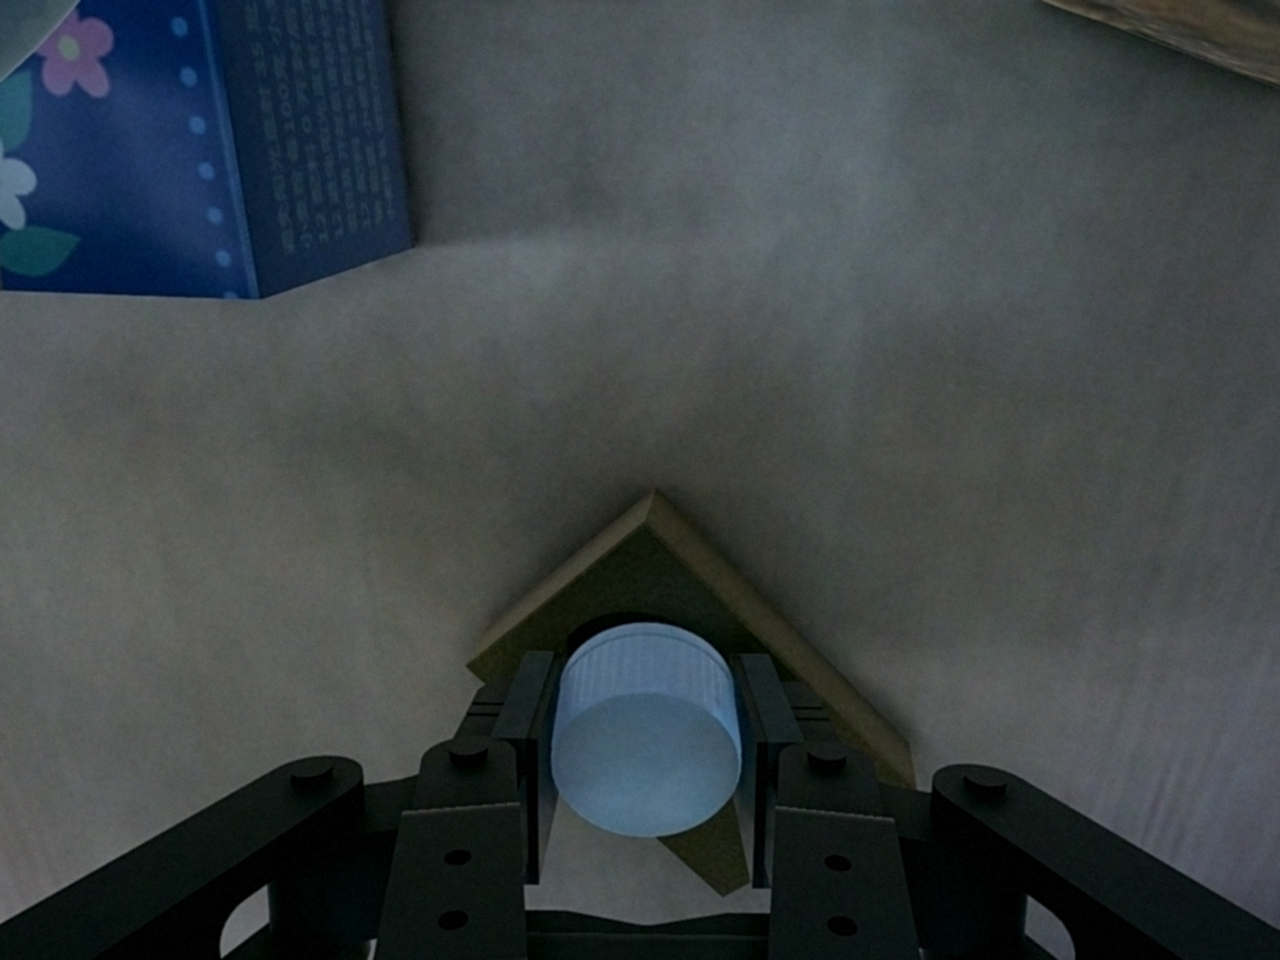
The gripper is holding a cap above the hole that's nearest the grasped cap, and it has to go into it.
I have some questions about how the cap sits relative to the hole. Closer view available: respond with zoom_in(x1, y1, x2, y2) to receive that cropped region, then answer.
zoom_in(450, 460, 840, 850)
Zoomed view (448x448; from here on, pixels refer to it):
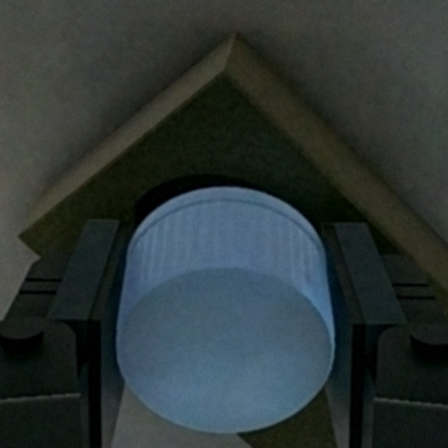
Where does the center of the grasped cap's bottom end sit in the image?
(225, 270)
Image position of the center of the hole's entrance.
(215, 257)
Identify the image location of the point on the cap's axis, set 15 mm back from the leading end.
(225, 340)
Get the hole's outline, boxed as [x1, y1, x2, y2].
[120, 174, 314, 334]
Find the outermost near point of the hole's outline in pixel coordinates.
(235, 177)
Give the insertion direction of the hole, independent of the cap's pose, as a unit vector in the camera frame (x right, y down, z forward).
[0.16, -0.41, 0.90]
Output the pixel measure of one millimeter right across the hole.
6.0
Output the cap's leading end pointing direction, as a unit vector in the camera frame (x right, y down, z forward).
[0.01, -0.41, 0.91]
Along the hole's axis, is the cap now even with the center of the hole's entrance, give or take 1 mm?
no
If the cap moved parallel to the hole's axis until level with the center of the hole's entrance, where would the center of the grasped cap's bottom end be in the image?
(237, 223)
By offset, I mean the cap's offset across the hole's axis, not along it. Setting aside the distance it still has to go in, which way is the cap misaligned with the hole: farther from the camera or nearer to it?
Nearer
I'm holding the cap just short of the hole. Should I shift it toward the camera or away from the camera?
I should shift it away from the camera.
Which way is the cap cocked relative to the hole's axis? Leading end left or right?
left
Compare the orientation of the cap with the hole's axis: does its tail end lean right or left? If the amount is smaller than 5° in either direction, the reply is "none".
right
